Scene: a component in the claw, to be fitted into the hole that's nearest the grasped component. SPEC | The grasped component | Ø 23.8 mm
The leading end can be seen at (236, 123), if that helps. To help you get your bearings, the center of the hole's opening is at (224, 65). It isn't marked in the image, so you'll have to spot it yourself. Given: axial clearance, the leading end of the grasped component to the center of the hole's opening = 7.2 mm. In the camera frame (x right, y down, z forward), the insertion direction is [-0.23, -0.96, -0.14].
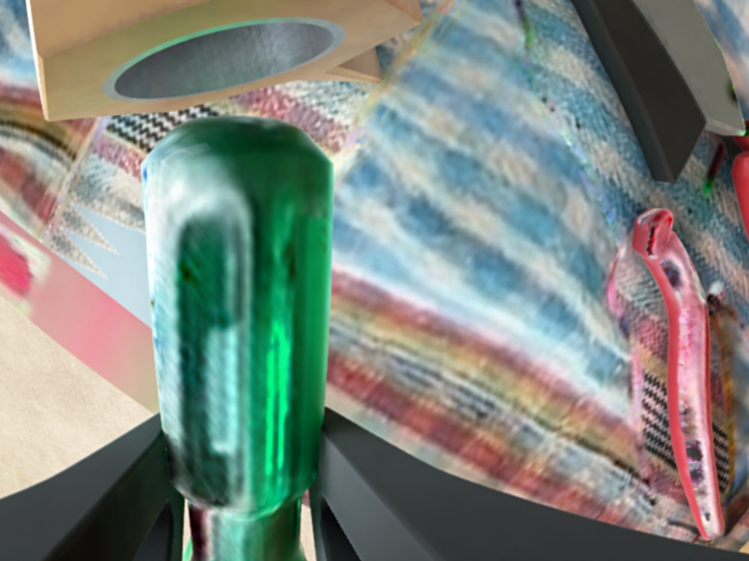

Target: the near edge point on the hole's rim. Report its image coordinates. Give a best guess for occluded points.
(216, 31)
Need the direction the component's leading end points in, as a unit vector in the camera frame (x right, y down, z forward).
[0.00, -0.99, -0.12]
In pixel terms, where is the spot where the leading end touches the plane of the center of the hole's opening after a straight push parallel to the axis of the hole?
(223, 68)
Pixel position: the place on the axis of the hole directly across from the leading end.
(237, 121)
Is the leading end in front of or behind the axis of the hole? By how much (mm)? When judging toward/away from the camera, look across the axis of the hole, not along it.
Behind, 2 mm
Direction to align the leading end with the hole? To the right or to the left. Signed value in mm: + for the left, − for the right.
0
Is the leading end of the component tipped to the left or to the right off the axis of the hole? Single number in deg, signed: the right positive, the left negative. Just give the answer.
13
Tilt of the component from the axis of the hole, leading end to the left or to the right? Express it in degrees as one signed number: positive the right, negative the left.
13
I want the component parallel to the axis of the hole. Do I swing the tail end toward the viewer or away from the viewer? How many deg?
Away, 1°
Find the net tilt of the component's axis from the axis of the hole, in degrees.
13°
